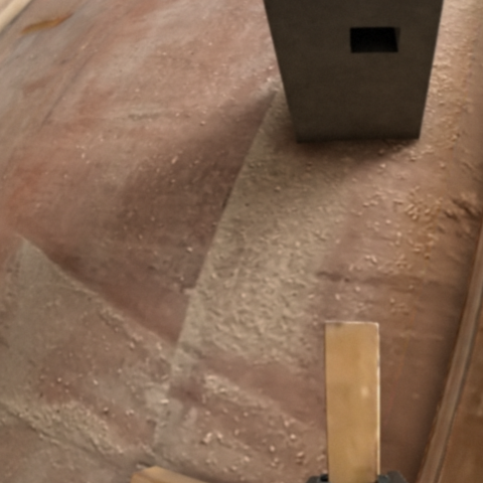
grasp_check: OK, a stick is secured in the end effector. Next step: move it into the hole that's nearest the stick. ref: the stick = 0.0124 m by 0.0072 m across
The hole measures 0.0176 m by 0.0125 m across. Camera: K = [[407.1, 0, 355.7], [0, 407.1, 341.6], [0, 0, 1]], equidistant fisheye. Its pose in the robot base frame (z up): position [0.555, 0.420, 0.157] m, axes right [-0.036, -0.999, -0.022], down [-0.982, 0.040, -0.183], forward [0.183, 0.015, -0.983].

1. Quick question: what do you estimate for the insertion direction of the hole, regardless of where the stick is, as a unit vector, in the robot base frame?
[1.00, 0.00, 0.00]
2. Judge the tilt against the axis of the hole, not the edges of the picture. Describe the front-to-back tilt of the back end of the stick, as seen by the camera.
Leaning away from the camera
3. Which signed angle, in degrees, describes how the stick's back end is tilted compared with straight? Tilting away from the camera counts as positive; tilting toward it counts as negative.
+6°
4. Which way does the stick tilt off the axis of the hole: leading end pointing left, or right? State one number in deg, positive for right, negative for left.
1
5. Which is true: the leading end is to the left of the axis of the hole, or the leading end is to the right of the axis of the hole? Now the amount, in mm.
11.4 mm left
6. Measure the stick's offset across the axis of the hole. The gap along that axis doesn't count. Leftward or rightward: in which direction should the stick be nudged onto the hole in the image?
Rightward
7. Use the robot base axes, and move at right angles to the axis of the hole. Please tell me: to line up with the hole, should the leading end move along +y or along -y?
-y
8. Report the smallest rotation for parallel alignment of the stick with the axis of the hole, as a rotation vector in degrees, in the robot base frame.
[0, 6, 1]
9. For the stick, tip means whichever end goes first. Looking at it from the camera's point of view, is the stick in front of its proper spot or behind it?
front
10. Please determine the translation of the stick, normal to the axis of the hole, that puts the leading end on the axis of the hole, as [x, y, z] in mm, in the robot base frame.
[0.0, -11.5, -3.1]
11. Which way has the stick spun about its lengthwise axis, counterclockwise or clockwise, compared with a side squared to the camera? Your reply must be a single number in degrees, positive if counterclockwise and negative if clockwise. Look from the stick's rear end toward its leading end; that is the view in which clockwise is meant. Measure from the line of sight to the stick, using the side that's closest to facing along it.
1
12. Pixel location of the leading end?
(351,322)
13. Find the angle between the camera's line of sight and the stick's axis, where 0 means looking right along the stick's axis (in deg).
83
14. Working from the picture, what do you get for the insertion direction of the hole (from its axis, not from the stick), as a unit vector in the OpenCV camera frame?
[-0.04, -0.98, 0.18]
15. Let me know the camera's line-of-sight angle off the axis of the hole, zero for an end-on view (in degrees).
37
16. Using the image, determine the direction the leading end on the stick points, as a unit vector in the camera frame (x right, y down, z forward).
[-0.02, -1.00, 0.08]
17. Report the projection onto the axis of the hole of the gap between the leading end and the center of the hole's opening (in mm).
104.2
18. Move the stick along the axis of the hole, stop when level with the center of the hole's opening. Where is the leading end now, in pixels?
(341,34)
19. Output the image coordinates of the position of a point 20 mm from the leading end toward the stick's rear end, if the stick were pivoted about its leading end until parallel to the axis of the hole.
(354,408)
